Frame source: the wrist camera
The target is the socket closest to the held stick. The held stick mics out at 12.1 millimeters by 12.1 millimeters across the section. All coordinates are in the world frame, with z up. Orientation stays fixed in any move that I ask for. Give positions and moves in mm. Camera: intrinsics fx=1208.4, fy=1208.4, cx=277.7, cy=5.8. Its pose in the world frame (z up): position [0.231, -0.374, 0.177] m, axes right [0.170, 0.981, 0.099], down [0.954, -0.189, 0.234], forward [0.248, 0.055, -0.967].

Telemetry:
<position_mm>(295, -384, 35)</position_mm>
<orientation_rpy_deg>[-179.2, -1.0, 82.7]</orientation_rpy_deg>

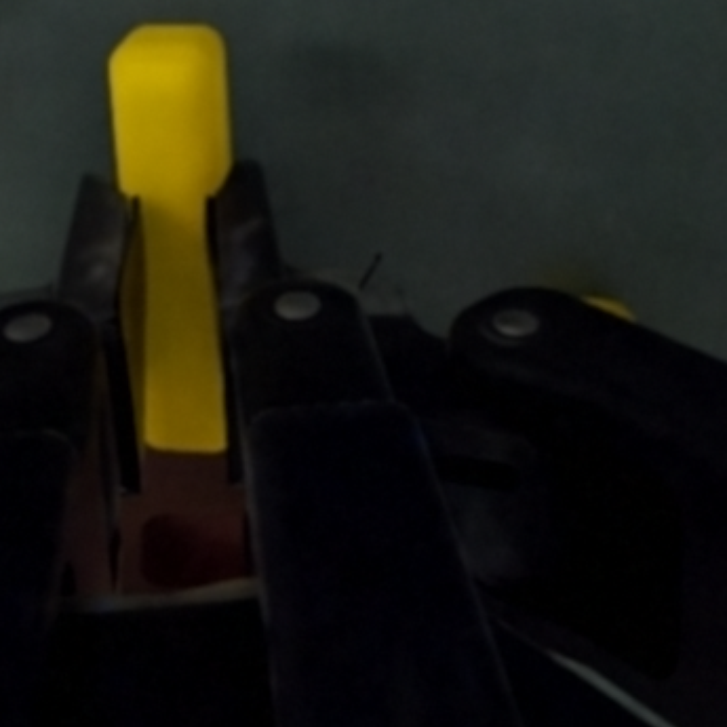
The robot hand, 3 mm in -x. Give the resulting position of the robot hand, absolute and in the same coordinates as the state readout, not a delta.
(292, -384, 35)
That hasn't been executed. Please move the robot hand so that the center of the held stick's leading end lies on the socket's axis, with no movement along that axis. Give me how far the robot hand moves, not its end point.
(0, 1, 5)
